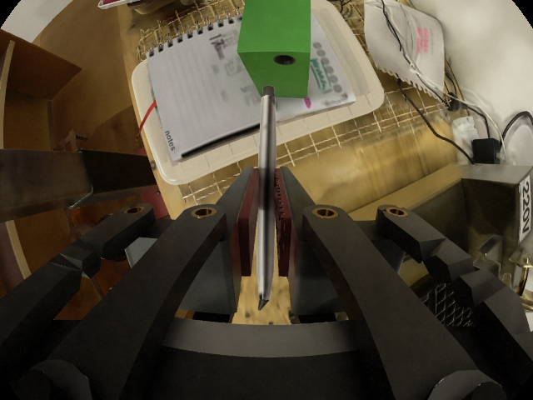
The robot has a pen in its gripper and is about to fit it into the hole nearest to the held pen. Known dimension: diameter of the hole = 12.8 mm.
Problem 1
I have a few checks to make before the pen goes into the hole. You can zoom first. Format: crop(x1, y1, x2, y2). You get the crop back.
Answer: crop(220, 40, 350, 170)
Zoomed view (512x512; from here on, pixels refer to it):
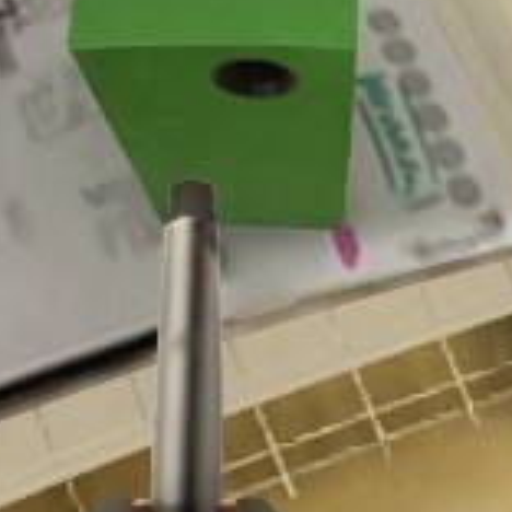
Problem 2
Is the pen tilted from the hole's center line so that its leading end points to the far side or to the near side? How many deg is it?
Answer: Far side, 4°
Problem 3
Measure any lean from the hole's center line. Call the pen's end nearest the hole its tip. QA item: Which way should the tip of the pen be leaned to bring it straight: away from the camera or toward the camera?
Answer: The tip should be leaned 4° toward the camera.
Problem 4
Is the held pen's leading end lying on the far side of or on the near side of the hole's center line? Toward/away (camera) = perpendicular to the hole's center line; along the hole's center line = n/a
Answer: Near side
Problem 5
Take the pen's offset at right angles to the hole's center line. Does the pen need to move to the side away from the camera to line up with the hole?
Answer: Yes
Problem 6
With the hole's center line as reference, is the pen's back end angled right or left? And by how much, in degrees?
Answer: Right, 3°
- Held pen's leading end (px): (192, 187)
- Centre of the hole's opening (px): (254, 79)
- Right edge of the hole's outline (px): (292, 82)
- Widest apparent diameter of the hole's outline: 76 px
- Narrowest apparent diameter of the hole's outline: 35 px
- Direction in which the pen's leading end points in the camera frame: [0.02, -1.00, -0.06]
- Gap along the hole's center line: 24 mm
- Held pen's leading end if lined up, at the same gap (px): (246, 201)
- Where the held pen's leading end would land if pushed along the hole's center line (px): (203, 63)
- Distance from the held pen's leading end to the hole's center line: 10 mm
